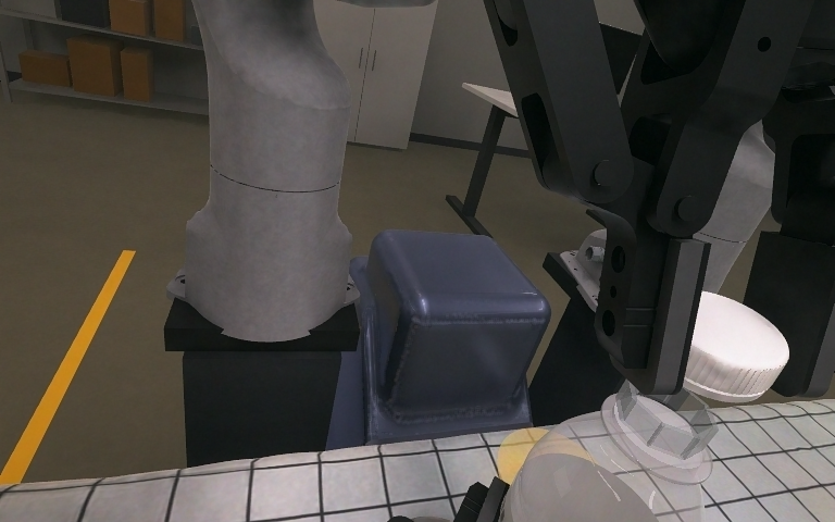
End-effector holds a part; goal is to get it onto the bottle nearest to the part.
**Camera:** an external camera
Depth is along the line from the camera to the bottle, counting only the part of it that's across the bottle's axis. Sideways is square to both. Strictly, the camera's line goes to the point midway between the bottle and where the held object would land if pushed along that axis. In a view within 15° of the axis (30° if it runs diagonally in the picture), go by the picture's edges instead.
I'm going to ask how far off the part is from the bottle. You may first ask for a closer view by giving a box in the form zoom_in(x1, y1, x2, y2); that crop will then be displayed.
zoom_in(590, 280, 790, 480)
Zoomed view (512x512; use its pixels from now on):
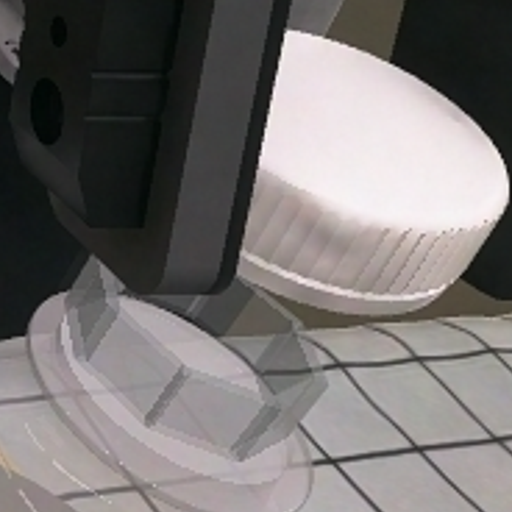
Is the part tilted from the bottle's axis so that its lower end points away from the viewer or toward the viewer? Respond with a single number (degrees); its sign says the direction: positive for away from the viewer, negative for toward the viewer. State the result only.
9
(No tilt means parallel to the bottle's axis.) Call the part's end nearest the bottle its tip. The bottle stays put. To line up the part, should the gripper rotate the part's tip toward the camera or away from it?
Rotate the tip 9° toward the camera.
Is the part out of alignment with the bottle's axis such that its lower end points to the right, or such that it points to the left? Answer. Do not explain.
Right
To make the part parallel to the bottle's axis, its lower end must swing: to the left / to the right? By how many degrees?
3° left
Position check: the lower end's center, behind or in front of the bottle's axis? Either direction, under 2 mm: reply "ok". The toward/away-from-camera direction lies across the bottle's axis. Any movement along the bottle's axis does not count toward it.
ok
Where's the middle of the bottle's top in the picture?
(207, 314)
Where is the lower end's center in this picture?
(282, 200)
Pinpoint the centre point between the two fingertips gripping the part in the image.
(311, 193)
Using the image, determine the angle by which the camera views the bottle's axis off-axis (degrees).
59
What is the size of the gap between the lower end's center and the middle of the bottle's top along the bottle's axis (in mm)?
15.9
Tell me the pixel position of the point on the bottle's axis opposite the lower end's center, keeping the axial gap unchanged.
(283, 204)
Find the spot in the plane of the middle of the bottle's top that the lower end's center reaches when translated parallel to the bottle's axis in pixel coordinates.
(206, 310)
